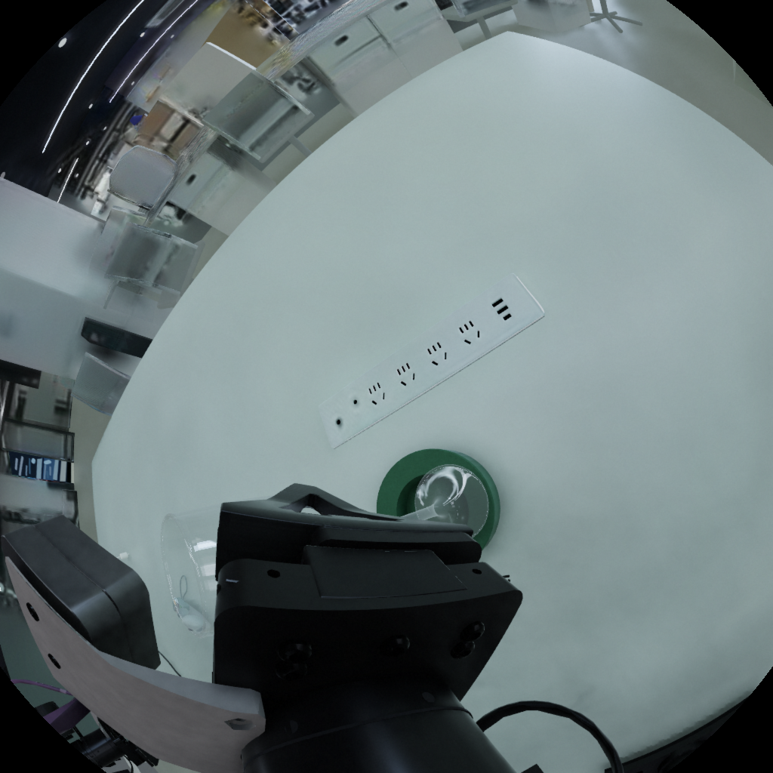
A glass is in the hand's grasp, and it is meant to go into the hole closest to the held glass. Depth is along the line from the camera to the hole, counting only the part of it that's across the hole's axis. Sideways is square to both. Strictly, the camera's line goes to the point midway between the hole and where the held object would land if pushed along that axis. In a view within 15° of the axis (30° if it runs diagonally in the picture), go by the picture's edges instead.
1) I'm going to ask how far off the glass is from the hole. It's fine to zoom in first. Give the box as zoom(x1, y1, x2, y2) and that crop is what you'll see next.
zoom(360, 390, 570, 600)
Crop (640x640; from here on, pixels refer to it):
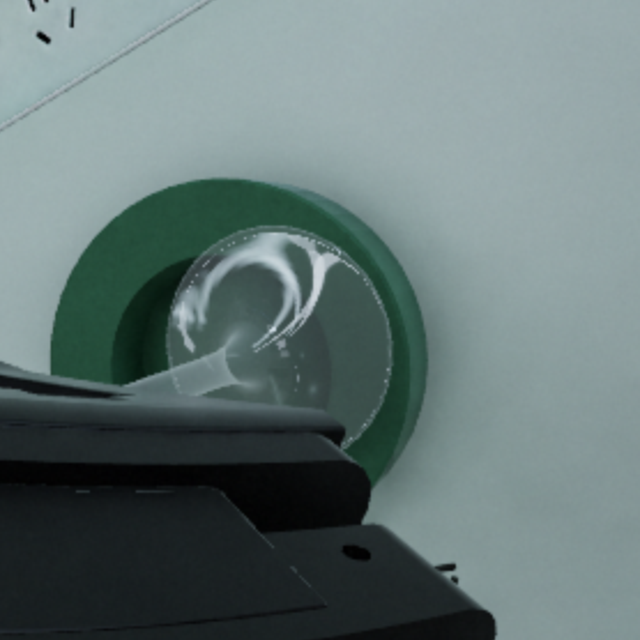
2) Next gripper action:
Tilt the glass's rear end 7.9 degrees toward the viewer, pivoting on its leading end. Move the glass 31 mm away from the viewer. Then slide it straight in.
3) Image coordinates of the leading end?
(276, 347)
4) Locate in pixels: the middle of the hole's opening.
(216, 371)
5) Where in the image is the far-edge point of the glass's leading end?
(179, 382)
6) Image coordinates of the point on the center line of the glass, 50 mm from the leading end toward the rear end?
(180, 383)
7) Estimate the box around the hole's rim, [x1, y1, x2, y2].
[111, 254, 331, 484]
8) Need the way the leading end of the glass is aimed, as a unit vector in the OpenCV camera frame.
[0.61, 0.13, 0.78]
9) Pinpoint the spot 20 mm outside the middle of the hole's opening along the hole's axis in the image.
(189, 380)
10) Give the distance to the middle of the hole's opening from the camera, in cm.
31.6 cm
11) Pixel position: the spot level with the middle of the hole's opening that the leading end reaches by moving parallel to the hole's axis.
(305, 337)
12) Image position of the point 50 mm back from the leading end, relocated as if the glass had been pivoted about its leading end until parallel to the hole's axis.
(204, 373)
